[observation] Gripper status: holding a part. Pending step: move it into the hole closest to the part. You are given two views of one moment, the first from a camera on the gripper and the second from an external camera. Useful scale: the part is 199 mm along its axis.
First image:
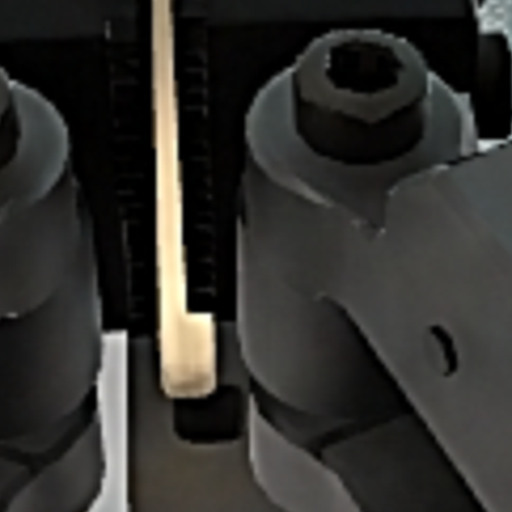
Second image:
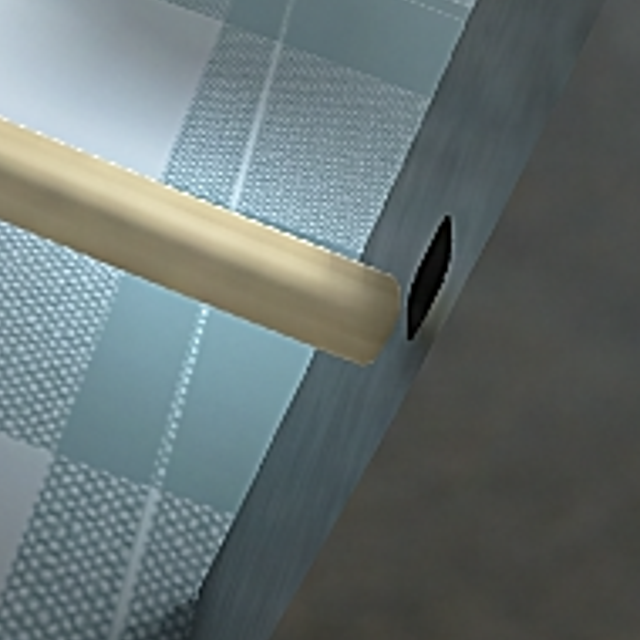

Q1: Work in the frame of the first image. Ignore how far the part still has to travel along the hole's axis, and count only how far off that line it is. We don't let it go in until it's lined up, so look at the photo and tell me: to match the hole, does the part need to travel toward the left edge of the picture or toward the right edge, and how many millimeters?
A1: Toward the right edge, 2.2 mm

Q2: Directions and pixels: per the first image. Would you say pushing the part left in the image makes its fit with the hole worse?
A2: Yes

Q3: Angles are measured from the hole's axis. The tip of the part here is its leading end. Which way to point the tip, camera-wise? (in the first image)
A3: Toward the camera.

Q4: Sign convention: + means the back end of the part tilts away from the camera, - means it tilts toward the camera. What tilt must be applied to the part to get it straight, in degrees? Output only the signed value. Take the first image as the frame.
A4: +3.5

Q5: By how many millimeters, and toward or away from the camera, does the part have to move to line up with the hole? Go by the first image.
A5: 3.3 mm toward the camera.

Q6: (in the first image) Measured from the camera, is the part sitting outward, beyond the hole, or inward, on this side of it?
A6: Outward
